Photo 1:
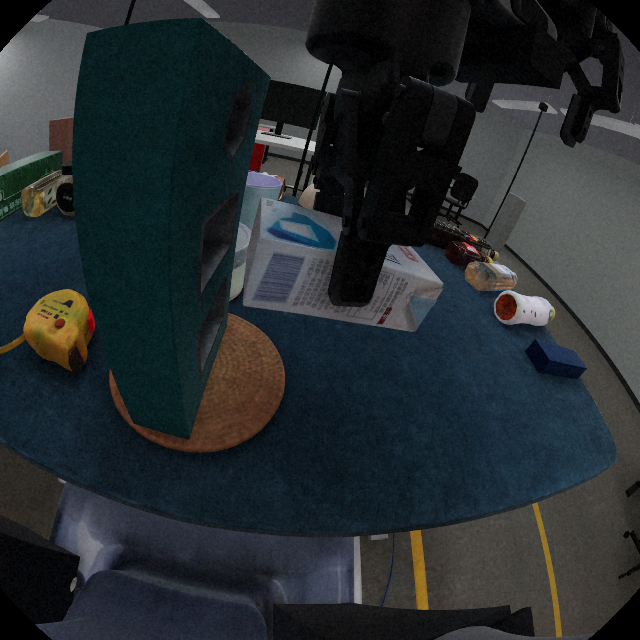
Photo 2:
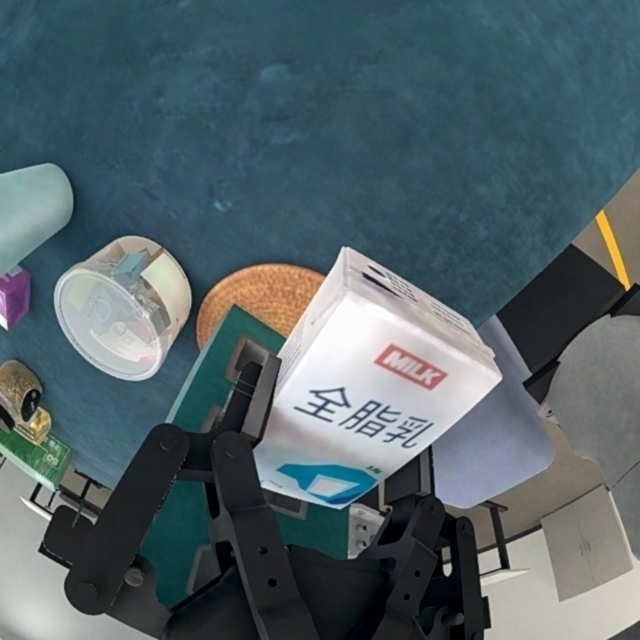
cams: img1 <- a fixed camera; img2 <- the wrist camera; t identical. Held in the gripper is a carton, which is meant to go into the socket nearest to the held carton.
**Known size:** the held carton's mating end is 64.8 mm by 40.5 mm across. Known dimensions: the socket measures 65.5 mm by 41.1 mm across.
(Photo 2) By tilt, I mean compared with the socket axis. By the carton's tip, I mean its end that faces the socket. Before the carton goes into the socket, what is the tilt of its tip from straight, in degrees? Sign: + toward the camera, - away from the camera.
-4°

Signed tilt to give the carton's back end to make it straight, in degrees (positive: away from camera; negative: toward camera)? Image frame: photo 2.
+4°

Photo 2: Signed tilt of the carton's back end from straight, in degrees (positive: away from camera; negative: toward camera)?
-4°

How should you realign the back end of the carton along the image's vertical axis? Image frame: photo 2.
Tilt it down

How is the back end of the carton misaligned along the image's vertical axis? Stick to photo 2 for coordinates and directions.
Tilted up

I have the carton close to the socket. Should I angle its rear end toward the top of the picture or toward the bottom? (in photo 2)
Bottom

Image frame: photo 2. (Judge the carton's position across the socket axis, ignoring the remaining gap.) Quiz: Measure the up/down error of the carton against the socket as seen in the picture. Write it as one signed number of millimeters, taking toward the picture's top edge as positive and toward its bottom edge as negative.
-8 mm

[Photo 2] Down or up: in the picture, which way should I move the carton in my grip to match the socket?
up

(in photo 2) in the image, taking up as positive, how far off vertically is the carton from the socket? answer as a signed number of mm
-8 mm

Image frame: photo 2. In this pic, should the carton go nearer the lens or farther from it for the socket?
Nearer

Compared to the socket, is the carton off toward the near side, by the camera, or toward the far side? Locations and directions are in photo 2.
Toward the far side, 3 mm.

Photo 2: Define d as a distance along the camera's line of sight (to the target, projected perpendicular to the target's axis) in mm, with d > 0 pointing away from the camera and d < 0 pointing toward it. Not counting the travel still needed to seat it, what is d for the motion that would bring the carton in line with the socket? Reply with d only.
-3
